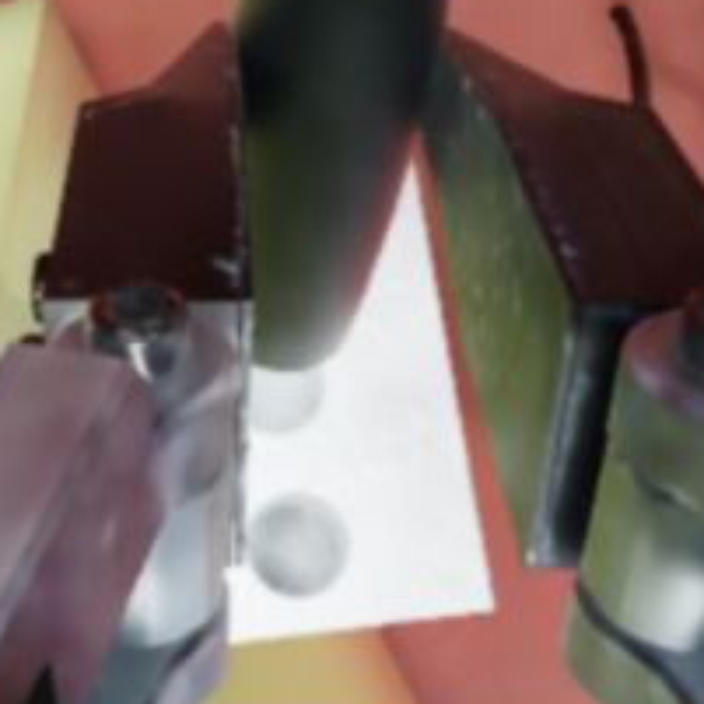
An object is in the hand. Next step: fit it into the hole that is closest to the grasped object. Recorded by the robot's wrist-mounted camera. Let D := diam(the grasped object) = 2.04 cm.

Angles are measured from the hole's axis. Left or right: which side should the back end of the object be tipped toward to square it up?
Left

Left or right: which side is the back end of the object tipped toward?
Right

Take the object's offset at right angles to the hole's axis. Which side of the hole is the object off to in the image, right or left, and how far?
Left, 1.2 mm

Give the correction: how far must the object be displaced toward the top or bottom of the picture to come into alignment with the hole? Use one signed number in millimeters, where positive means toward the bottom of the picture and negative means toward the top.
-8.1 mm

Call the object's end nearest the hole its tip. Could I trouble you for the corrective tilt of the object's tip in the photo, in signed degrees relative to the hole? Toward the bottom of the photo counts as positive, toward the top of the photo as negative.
-8°

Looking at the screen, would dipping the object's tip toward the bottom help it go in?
No

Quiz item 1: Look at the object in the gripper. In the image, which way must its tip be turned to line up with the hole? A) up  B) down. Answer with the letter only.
A
